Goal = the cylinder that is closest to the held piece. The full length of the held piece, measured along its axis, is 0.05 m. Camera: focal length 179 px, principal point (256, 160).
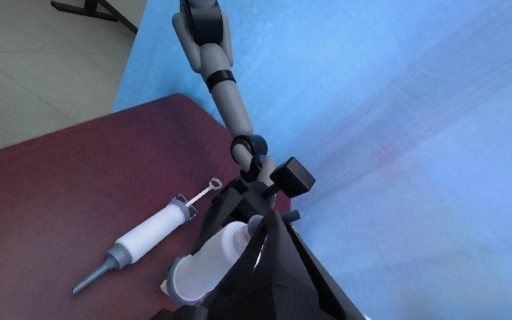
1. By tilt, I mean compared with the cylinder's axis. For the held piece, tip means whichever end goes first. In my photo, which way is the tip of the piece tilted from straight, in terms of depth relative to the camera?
Away from the camera
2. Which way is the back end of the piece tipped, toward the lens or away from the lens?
Toward the lens
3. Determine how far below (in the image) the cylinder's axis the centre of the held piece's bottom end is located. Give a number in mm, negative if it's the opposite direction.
-3.4
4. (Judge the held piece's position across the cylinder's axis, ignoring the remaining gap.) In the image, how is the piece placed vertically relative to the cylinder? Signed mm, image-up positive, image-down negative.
+3.4 mm
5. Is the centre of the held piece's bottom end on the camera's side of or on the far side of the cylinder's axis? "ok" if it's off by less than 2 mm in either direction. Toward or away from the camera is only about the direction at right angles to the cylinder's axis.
ok
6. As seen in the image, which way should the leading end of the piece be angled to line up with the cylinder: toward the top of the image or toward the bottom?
bottom
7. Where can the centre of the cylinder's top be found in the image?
(253, 237)
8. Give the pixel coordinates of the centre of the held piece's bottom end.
(258, 228)
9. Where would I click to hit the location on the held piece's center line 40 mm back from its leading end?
(291, 216)
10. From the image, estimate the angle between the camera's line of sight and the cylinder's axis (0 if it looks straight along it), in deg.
46.2°
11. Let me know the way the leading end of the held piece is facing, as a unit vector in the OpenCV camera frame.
[-0.56, 0.47, 0.68]
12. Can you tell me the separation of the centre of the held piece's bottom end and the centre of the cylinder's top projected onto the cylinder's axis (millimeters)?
9.9 mm
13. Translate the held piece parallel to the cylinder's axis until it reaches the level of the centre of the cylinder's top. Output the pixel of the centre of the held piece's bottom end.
(251, 233)
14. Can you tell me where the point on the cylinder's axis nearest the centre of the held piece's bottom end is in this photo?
(260, 232)
